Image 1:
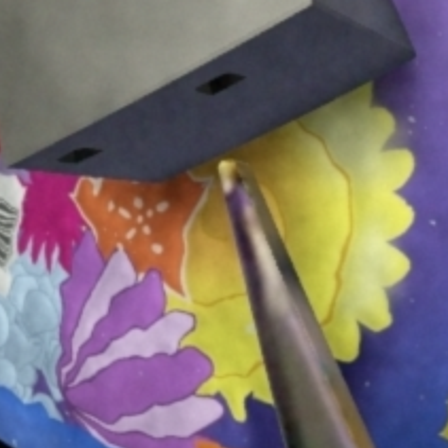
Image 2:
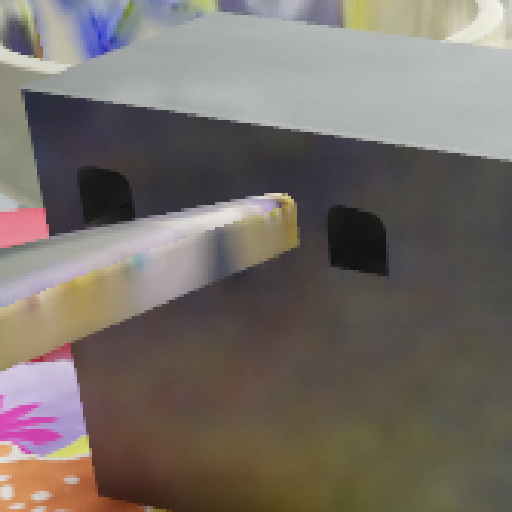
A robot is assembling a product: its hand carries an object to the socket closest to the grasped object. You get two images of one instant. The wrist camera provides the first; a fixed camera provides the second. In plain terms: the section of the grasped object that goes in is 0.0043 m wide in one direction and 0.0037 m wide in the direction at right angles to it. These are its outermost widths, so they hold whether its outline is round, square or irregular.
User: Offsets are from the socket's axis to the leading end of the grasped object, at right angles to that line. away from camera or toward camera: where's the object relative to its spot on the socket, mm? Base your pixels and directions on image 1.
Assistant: toward camera, 4.7 mm
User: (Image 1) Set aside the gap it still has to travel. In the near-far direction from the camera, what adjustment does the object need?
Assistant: Move it farther from the camera.
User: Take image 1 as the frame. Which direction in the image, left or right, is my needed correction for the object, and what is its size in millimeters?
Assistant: Right, 1.6 mm
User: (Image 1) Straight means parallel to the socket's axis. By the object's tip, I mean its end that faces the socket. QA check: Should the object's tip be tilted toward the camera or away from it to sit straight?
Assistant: The tip should be tilted 11° toward the camera.
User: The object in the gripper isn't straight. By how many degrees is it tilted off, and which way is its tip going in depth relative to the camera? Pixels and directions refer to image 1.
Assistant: 11°, tip away from the camera
